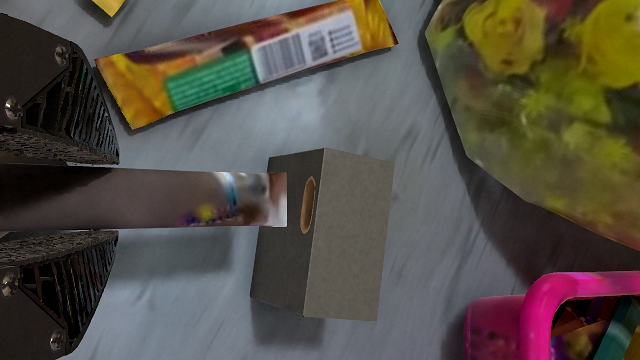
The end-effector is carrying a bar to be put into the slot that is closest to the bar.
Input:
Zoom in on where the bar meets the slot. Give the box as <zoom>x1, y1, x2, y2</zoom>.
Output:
<zoom>110, 50, 420, 360</zoom>
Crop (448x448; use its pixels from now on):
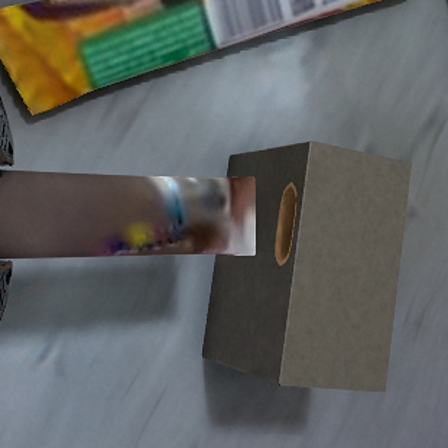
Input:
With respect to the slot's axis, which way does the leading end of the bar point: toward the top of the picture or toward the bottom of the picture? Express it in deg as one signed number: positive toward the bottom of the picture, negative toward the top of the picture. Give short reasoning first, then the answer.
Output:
Leading end at [255, 215]
50 mm back along its center line: [88, 214]
If it were straight, that would be at [79, 186]
The difference has a component of 25.9 px toward the bottom of the picture
At about 4.01 px/mm, that's 25.9 / 4.01 = 6.5 mm
Its back end leans asin(6.5 / 50) = 7° that way, so its leading end points toward the top of the picture
Final answer: -7
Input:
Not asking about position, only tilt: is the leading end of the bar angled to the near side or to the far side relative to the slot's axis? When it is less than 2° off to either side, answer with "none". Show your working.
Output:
If it were straight, the bar would be seen about 65° from end-on
It's seen about 55° from end-on
Its back end leans 65 - 55 = 10° to the near side, so its leading end points to the far side
Final answer: far side
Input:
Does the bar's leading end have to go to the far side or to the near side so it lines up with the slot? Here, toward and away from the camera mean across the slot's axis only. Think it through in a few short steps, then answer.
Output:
Leading end at [255, 215], slot at [285, 223]
Gap along the axis ≈ 17.6 mm
Pushed straight in, it lands at [309, 225]
Its miss has a component of 23.1 px to the near side
Scale that way ≈ 1.58 px/mm
Offset = 23.1 / 1.58 = 14.6 mm
Final answer: far side
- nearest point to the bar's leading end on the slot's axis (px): [234, 215]
